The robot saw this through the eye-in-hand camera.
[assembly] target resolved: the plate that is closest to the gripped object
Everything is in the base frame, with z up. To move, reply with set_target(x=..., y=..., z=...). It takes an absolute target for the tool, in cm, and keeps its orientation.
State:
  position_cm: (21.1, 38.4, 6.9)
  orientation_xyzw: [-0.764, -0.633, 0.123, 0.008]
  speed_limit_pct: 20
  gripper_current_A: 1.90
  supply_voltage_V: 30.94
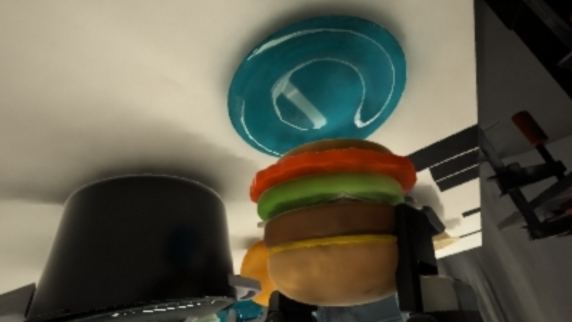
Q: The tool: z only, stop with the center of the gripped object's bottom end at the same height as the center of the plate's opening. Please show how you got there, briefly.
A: Now at (21.1, 38.4, 6.9)
Move by (0.0, 0.0, -3.5)
x: 21.1 + 0.0 = 21.1
y: 38.4 + 0.0 = 38.4
z: 6.9 - 3.5 = 3.4
Answer: set_target(x=21.1, y=38.4, z=3.4)
